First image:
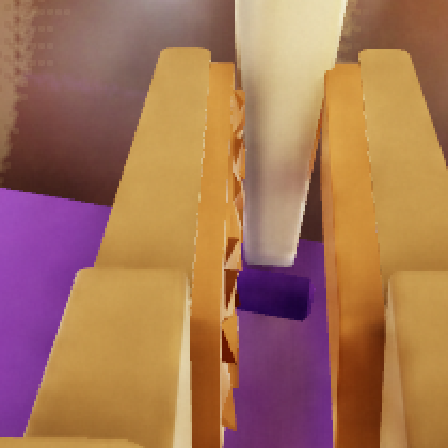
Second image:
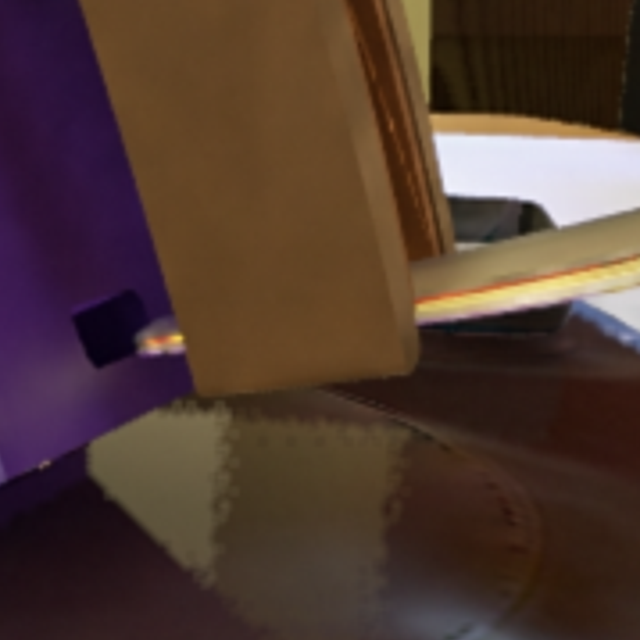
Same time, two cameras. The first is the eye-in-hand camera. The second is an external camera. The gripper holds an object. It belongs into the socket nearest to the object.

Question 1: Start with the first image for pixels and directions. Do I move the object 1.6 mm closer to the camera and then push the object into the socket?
No. Tilt the object's tail end 12° closer to the camera, pivoting on its leading end. Twist it 9° clockwise, as seen from its tail end. Then make that move, and slide it straight in.

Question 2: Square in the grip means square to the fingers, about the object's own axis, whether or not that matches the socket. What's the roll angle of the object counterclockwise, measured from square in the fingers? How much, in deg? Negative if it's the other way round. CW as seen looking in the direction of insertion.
0
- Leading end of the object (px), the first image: [269, 259]
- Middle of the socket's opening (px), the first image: [261, 291]
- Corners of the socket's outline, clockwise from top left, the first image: [215, 262], [316, 279], [308, 322], [205, 304]
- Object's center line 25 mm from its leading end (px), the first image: [287, 26]
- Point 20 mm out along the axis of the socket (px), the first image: [273, 143]
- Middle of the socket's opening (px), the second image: [115, 327]
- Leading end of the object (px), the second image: [150, 336]
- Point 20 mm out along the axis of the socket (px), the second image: [344, 227]
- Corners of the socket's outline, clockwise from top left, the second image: [67, 308], [136, 287], [159, 344], [92, 371]
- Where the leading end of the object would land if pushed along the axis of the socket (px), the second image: [121, 348]
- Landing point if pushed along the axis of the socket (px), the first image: [267, 278]

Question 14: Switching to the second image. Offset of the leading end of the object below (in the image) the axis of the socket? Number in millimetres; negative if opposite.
1.6

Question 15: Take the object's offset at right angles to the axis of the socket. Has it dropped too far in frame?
Yes
